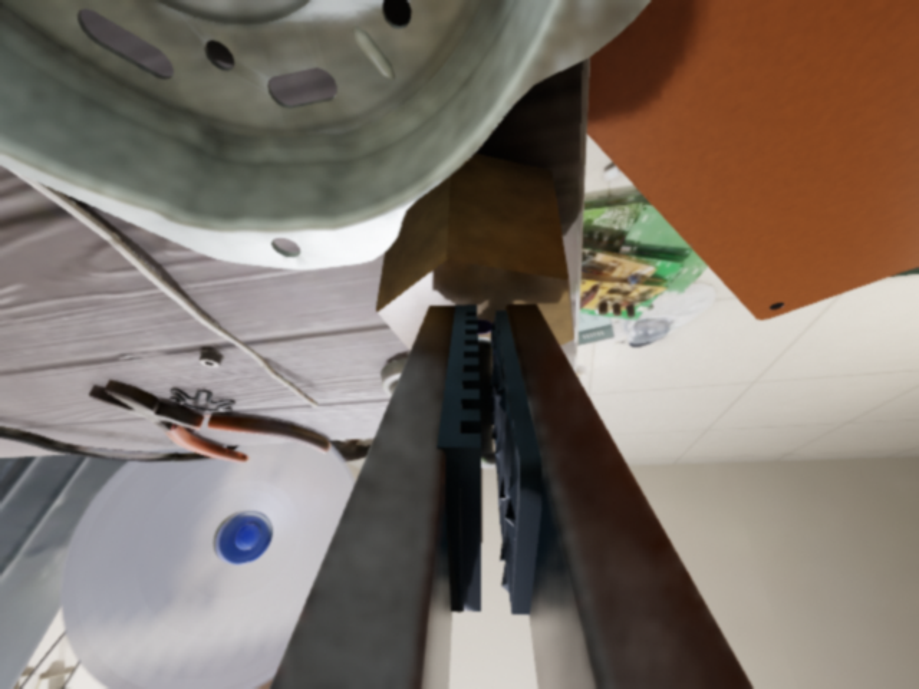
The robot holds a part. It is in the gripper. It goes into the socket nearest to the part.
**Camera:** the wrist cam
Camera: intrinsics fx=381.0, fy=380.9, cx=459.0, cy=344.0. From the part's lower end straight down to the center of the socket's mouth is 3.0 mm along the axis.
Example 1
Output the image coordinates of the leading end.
(482, 338)
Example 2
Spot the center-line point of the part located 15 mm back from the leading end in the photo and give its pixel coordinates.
(482, 410)
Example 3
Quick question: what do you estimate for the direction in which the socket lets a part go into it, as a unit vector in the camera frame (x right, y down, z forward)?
[0.02, -0.87, 0.50]
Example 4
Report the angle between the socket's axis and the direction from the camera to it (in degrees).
57 deg
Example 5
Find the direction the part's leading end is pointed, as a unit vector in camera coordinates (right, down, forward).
[0.00, -0.98, 0.18]
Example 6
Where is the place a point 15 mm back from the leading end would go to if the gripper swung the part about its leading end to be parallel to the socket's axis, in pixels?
(482, 405)
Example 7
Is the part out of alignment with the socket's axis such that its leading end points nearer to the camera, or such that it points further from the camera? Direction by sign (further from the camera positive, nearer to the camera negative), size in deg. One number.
-20
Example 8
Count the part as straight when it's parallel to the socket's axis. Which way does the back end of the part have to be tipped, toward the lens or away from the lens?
Toward the lens
